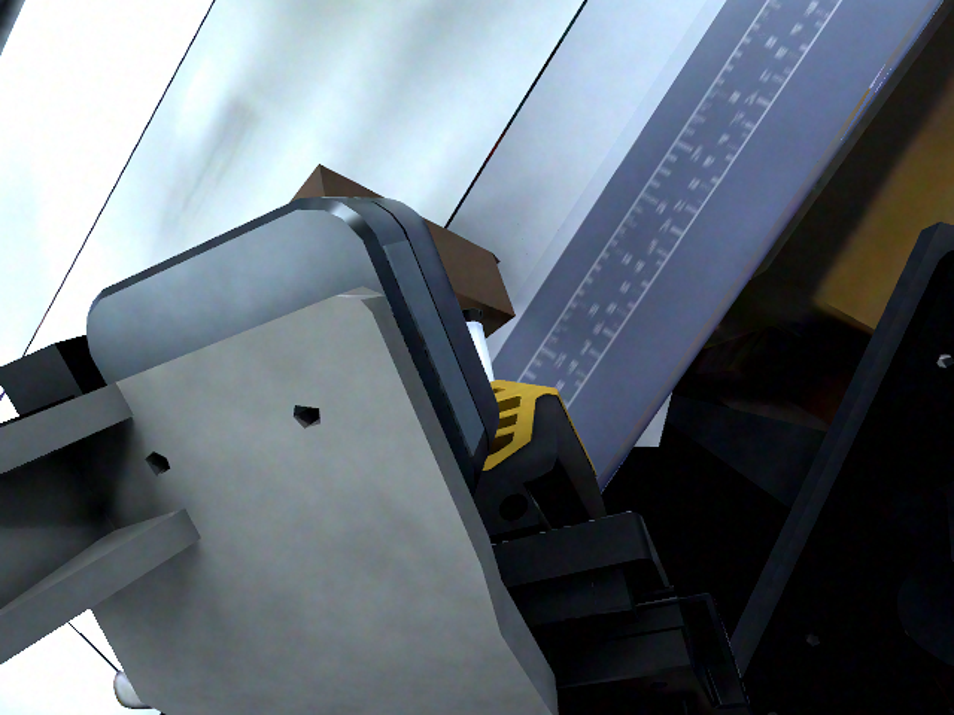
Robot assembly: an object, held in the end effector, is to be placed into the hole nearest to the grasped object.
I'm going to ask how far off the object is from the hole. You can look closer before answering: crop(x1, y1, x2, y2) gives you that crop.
crop(370, 260, 520, 410)
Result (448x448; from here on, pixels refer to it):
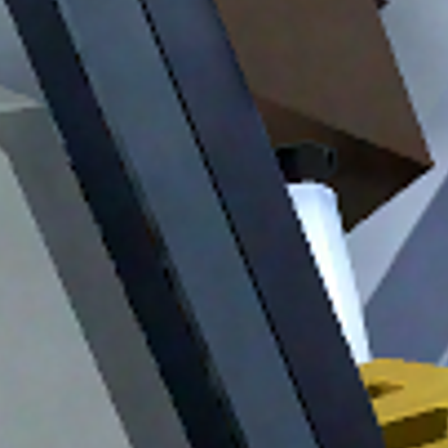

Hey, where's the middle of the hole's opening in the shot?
(290, 171)

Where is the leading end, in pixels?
(300, 201)

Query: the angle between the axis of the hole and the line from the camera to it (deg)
56.6°

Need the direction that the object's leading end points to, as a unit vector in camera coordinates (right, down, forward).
[-0.15, -0.86, 0.49]

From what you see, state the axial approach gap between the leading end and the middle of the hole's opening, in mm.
7.4 mm

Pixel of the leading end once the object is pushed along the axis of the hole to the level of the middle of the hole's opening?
(284, 151)

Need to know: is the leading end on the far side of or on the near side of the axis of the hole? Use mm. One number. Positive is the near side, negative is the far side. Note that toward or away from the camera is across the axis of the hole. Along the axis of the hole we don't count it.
4.4

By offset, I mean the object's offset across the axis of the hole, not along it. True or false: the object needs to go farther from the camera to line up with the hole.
True

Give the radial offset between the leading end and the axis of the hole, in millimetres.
4.4 mm
